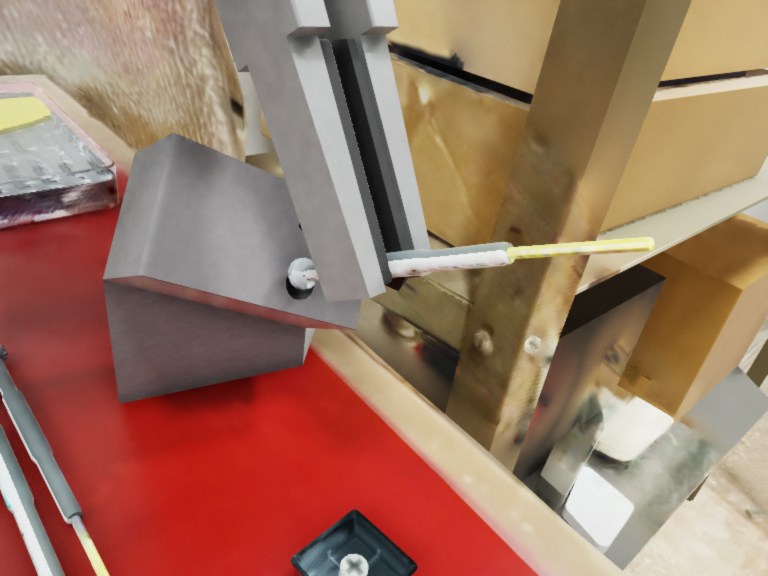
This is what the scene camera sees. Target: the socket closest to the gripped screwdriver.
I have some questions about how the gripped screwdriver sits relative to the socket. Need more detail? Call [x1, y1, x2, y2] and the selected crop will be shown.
[230, 230, 340, 340]
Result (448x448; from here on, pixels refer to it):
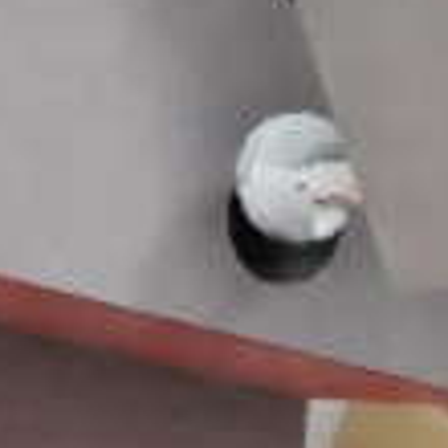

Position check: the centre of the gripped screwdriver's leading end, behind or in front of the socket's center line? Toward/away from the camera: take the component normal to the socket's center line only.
in front
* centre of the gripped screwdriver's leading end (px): (286, 179)
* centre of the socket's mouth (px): (285, 218)
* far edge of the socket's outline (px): (341, 214)
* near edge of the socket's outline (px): (226, 222)
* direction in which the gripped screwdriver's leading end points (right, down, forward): [-0.67, 0.03, 0.74]
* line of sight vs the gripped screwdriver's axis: 34°
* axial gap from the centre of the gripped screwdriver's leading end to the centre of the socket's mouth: 3 mm
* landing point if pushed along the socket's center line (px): (259, 181)
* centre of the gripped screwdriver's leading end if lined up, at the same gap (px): (311, 217)
